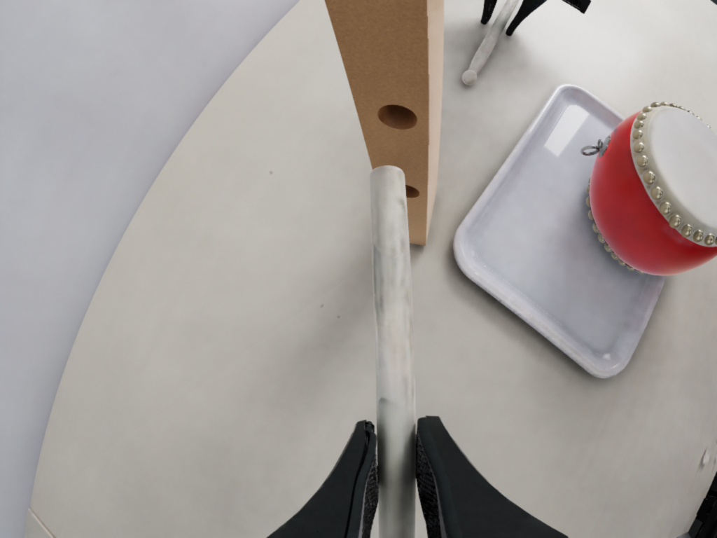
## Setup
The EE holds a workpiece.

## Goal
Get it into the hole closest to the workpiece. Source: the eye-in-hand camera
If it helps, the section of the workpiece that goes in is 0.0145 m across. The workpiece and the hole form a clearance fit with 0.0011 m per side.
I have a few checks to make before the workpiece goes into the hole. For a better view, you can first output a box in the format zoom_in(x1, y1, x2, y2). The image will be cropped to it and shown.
zoom_in(300, 70, 530, 300)
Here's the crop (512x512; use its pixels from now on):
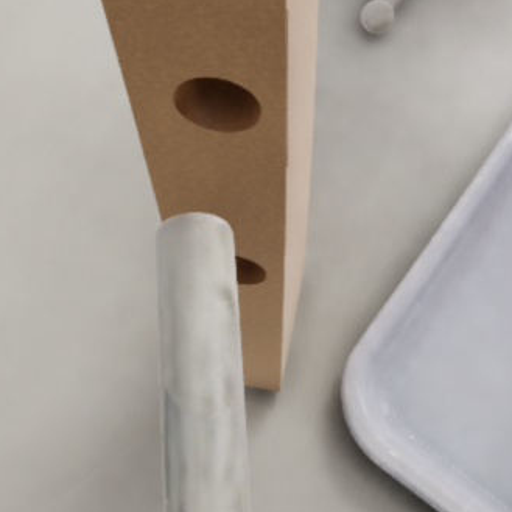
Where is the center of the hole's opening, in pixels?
(217, 105)
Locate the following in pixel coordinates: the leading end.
(193, 224)
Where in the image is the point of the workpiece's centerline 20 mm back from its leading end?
(198, 327)
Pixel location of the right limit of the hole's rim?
(261, 117)
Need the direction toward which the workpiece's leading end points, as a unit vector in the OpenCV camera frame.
[-0.02, -0.98, 0.18]
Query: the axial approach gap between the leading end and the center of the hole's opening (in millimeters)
21.1 mm
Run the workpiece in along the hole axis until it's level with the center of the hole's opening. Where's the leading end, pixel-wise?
(215, 133)
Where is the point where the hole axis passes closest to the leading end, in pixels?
(193, 200)
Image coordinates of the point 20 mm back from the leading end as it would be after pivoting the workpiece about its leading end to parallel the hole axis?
(168, 323)
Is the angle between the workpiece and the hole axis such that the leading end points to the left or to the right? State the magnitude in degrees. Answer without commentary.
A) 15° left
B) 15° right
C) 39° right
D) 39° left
A
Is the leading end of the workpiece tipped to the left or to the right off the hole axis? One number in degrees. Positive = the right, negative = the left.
-15
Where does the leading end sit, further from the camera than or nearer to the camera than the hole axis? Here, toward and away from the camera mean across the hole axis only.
Further
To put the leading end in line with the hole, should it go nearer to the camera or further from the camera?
Nearer
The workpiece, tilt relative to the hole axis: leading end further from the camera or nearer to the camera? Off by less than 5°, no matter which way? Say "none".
none
